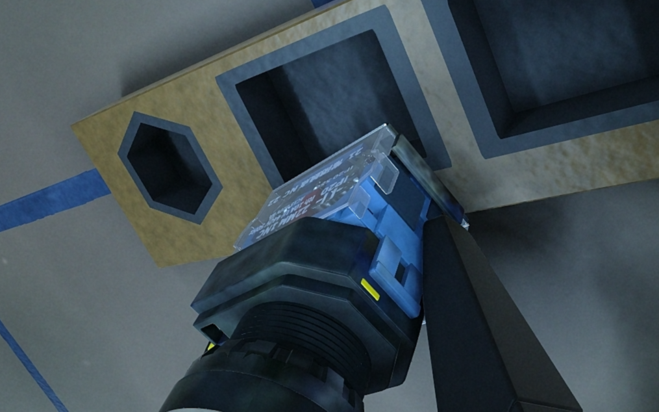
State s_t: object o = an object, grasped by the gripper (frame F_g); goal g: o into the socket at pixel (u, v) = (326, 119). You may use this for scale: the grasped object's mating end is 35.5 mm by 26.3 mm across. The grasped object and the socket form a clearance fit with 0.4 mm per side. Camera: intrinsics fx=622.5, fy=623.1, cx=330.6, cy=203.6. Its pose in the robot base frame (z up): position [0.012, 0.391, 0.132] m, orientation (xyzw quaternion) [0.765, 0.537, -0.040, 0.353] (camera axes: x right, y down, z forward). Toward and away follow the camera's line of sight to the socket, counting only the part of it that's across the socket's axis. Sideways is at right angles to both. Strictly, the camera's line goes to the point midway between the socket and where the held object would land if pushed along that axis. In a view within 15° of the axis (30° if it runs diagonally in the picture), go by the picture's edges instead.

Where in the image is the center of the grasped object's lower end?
[368, 204]
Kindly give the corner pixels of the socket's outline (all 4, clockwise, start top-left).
[233, 84], [373, 27], [428, 157], [289, 191]
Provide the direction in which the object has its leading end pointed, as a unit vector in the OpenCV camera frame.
[0.31, -0.60, 0.73]
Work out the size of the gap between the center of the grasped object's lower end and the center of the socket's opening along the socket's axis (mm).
8 mm
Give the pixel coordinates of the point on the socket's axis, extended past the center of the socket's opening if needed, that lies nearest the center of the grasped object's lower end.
[307, 135]
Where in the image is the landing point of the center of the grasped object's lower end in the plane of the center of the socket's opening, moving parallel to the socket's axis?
[383, 184]
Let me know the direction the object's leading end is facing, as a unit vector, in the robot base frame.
[-0.15, -0.08, -0.99]
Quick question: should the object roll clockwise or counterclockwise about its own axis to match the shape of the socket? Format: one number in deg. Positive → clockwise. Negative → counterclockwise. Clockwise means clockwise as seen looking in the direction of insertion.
12
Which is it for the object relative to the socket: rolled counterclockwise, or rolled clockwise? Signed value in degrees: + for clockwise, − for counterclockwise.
-12
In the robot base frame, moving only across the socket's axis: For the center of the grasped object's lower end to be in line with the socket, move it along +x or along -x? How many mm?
-x, 17 mm
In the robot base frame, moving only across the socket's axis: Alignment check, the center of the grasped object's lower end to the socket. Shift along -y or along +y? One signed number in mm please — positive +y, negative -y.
-6
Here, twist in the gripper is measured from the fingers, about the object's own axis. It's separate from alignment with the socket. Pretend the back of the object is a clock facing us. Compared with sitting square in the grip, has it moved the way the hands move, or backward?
It has moved backward, 7°.
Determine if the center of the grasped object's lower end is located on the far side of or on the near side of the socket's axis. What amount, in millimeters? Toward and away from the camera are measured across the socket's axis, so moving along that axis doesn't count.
Far side, 2 mm
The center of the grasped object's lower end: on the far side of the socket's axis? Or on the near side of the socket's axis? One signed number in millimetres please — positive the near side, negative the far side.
-2
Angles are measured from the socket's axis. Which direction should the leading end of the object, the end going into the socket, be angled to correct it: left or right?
right
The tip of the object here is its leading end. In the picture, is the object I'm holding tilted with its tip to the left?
Yes
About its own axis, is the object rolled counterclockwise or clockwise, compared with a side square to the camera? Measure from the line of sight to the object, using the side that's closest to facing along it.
Clockwise
